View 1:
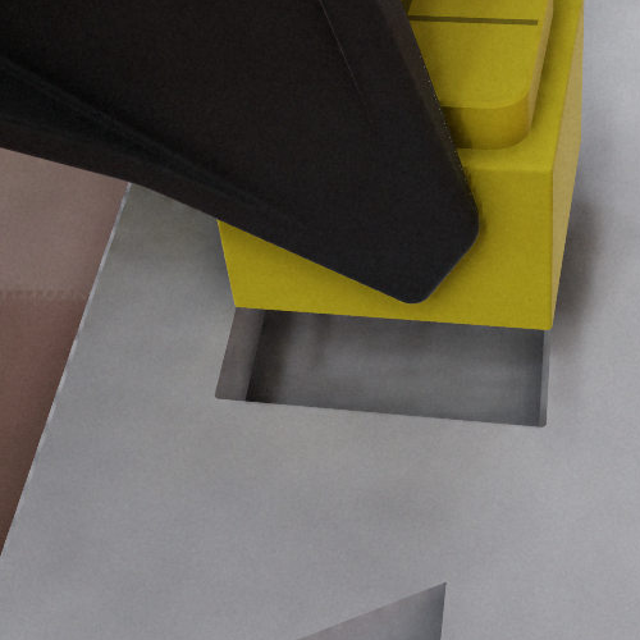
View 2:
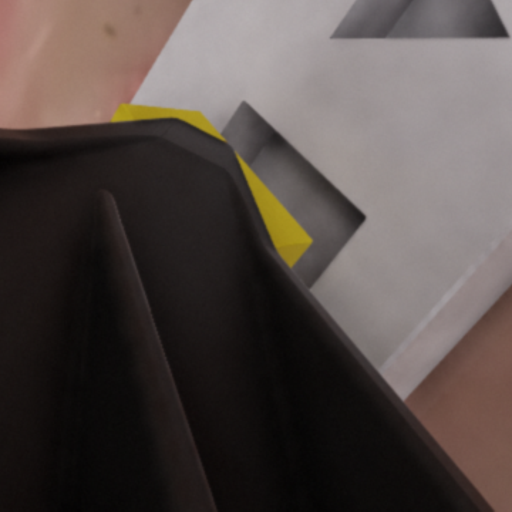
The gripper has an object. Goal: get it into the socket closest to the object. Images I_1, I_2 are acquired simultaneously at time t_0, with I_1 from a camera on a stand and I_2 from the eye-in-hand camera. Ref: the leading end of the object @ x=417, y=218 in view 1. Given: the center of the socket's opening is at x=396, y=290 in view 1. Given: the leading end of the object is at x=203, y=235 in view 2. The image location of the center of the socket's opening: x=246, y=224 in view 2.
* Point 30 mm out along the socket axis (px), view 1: x=397, y=67
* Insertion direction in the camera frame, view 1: [-0.01, 0.65, 0.76]
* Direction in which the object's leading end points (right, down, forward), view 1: [0.07, 0.72, 0.69]
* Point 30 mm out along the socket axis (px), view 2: x=120, y=211
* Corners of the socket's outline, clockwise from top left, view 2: x=243, y=99, x=367, y=217, x=249, y=364, x=156, y=230
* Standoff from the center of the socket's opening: 6.5 mm
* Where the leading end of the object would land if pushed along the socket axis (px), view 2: x=227, y=237
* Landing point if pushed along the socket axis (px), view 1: x=416, y=261
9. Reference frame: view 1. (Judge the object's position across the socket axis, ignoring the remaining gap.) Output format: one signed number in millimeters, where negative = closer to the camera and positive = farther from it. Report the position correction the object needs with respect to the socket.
-4.5
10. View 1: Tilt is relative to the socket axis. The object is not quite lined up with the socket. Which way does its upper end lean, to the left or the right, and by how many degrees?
To the left, 4.4°
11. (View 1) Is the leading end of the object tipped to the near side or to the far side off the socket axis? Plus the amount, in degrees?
Near side, 5.5 degrees
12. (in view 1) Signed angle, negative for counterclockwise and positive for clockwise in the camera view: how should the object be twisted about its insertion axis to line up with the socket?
-4.2°
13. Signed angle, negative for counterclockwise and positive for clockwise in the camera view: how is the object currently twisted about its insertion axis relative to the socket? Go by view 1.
4.2°
